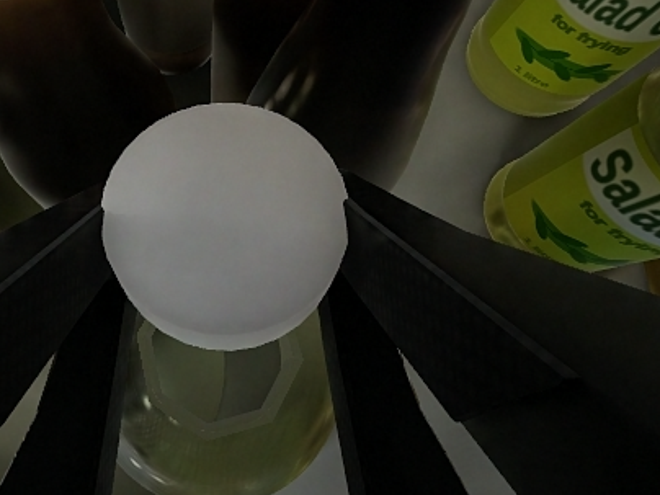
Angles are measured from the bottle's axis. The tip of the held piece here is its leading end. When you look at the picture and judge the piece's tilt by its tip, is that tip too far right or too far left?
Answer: The tip is too far right.
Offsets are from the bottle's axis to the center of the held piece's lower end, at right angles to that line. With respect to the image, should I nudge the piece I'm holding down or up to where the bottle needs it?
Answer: down
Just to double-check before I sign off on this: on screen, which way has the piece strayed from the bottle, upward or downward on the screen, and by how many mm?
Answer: Upward, 14.3 mm
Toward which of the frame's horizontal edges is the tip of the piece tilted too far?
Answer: Toward the bottom edge
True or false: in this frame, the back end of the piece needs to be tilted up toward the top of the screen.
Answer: False
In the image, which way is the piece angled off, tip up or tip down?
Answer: Tip down
